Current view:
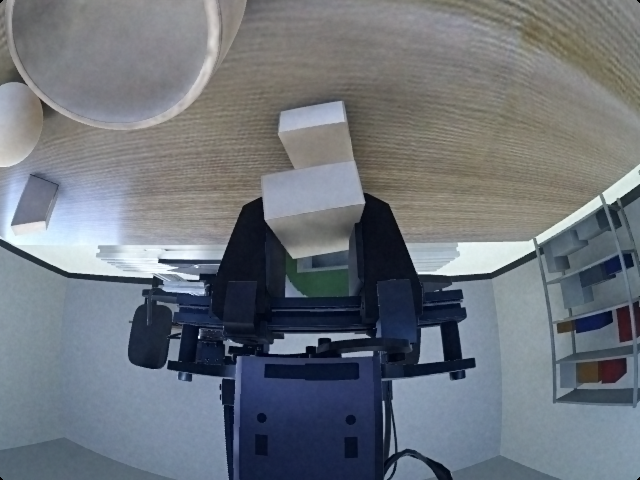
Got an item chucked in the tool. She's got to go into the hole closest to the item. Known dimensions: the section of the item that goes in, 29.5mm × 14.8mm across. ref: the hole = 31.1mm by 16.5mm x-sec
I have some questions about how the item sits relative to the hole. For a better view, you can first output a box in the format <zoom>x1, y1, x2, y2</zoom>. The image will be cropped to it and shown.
<zoom>240, 140, 410, 310</zoom>
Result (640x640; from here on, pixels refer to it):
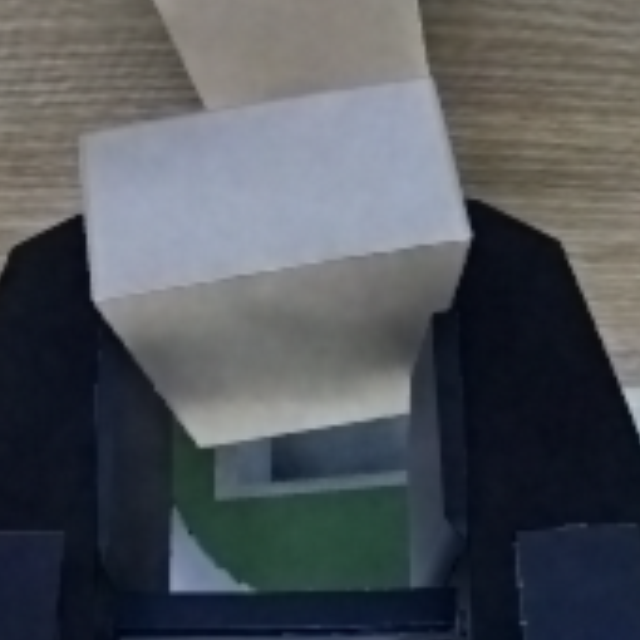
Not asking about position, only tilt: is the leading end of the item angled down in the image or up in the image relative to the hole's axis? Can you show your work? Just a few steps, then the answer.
Leading end at [300, 375]
50 mm back along its center line: [273, 231]
If it were straight, that would be at [169, 181]
The difference has a component of 56.1 px down in the image
At about 9.74 px/mm, that's 56.1 / 9.74 = 5.8 mm
Its tail end leans asin(5.8 / 50) = 7° that way, so its leading end points up in the image
Answer: up
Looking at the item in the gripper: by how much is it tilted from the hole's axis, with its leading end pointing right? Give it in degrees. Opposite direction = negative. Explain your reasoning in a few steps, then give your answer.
Leading end at [300, 375]
50 mm back along its center line: [273, 231]
If it were straight, that would be at [169, 181]
The difference has a component of 103.2 px right
At about 10.9 px/mm, that's 103.2 / 10.9 = 9.5 mm
Its tail end leans asin(9.5 / 50) = 11° that way, so its leading end points left
Answer: -11
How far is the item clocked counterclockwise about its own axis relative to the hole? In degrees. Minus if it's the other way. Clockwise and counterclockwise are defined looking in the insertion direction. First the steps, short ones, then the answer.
Across its leading end, its midline runs from [191, 394] to [409, 357]
Matched to the hole, that would run from [190, 381] to [411, 370]
So it's rolled about 7° counterclockwise
Answer: +7
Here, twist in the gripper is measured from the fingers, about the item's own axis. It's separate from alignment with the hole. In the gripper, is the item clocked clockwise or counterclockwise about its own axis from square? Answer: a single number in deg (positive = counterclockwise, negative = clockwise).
+8
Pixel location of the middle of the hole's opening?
[336, 424]
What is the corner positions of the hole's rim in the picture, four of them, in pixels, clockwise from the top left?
[238, 384], [435, 362], [442, 467], [238, 485]
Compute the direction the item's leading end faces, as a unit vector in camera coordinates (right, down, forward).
[0.05, 0.25, 0.97]
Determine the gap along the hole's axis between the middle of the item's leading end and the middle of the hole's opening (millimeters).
21.1 mm
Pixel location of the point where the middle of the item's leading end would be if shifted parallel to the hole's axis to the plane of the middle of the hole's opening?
[333, 424]
